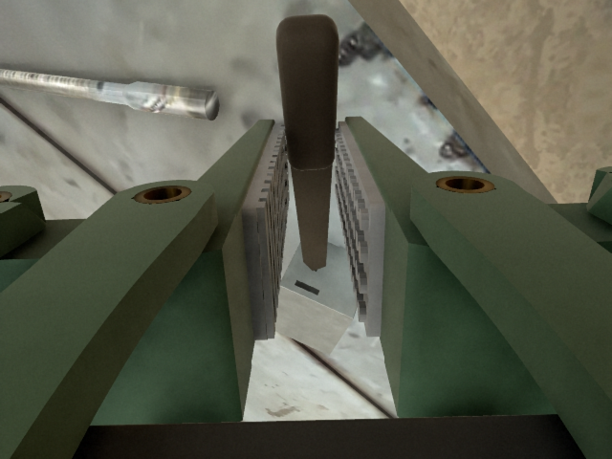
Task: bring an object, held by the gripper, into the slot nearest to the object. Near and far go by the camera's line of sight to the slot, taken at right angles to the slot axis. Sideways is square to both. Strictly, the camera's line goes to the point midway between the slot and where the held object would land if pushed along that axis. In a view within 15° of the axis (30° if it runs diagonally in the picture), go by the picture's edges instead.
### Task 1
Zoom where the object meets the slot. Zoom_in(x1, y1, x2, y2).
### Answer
zoom_in(270, 190, 390, 310)
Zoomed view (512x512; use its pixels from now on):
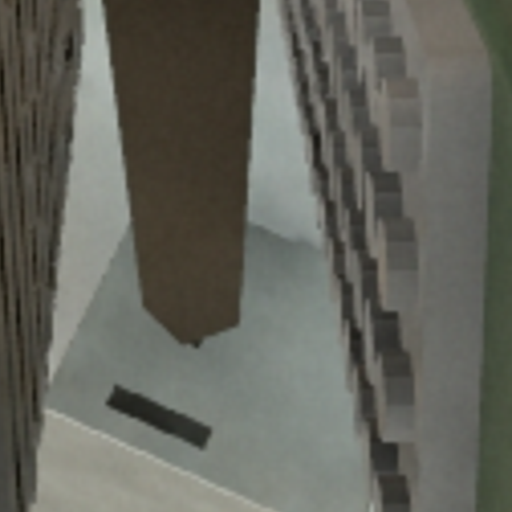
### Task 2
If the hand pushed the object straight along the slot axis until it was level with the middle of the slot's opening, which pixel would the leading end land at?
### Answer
(154, 420)
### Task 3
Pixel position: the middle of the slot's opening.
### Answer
(159, 416)
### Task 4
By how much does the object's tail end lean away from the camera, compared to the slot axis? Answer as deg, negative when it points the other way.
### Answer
-14.8
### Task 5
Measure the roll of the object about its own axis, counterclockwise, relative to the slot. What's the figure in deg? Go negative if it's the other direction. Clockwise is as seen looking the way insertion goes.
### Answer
24.9
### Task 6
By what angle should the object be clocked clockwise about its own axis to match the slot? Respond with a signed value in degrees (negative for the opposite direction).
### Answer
24.9
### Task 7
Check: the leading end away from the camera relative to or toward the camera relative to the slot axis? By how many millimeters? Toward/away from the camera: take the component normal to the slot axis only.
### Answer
toward, 1 mm
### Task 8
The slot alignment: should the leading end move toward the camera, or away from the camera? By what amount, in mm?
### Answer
away, 1 mm
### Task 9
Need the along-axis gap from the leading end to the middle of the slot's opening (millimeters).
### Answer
16 mm
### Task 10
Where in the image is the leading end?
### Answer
(190, 339)
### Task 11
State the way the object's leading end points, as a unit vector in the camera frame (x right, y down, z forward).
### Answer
[0.03, 0.51, 0.86]
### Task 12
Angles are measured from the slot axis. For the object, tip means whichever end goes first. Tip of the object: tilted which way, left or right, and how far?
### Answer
10.9° to the right
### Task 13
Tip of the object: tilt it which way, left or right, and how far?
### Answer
10.9° to the left
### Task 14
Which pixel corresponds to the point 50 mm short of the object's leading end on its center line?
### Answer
(181, 78)
